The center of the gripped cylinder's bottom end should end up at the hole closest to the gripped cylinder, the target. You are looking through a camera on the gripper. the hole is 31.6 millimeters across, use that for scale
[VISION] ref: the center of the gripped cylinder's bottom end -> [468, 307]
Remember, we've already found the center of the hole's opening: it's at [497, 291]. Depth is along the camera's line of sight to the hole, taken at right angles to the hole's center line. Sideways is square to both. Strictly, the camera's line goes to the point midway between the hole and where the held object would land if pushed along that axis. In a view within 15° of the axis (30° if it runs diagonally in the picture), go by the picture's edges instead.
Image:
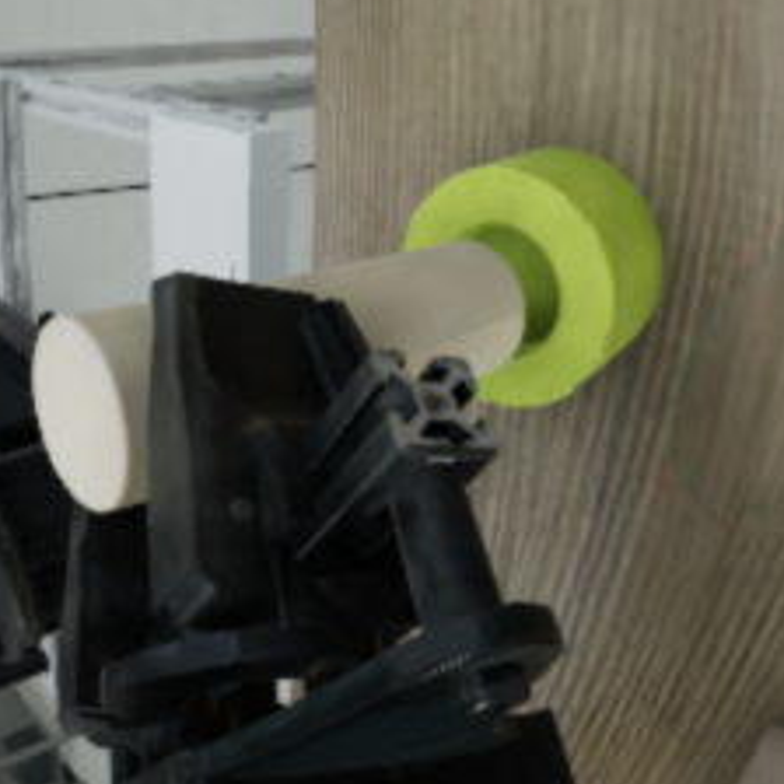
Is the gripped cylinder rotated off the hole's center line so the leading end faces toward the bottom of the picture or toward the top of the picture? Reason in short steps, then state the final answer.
Leading end at [468, 307]
50 mm back along its center line: [290, 362]
If it were straight, that would be at [299, 387]
The difference has a component of 26.1 px toward the top of the picture
At about 5.85 px/mm, that's 26.1 / 5.85 = 4.5 mm
Its back end leans asin(4.5 / 50) = 5° that way, so its leading end points toward the bottom of the picture
=> down
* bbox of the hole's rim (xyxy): [440, 222, 560, 358]
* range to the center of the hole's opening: 18.2 cm
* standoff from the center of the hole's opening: 11.2 mm
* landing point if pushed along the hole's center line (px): [496, 292]
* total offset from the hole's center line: 0.4 mm
